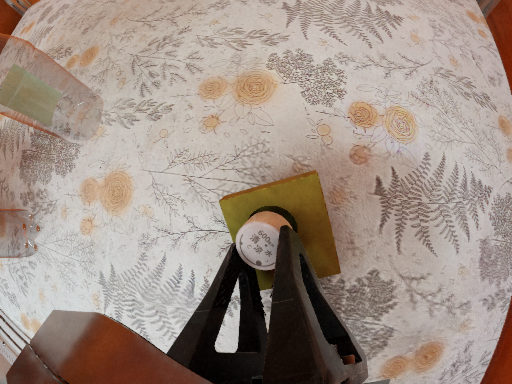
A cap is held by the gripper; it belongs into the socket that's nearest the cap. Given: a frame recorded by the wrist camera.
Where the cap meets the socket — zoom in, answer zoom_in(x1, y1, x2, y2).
zoom_in(220, 180, 330, 290)
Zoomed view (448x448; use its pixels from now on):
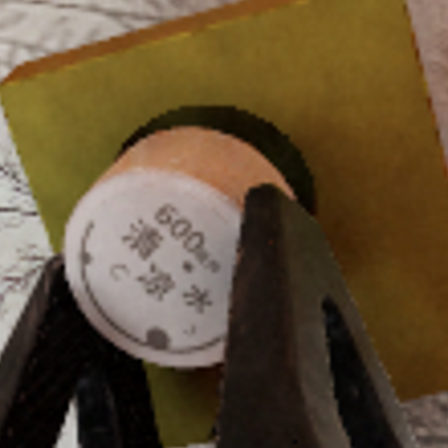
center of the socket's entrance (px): (210, 206)
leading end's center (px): (200, 227)
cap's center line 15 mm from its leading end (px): (162, 274)
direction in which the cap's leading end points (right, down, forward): [0.36, -0.24, 0.90]
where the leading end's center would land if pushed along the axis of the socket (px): (202, 216)
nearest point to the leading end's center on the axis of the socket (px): (207, 216)
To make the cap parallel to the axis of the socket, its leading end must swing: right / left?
left
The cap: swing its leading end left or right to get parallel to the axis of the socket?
left
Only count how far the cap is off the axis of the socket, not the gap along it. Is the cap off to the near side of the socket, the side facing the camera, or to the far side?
far
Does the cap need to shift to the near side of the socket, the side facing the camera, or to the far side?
near
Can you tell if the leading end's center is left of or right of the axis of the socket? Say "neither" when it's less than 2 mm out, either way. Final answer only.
neither
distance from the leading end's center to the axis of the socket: 2 mm
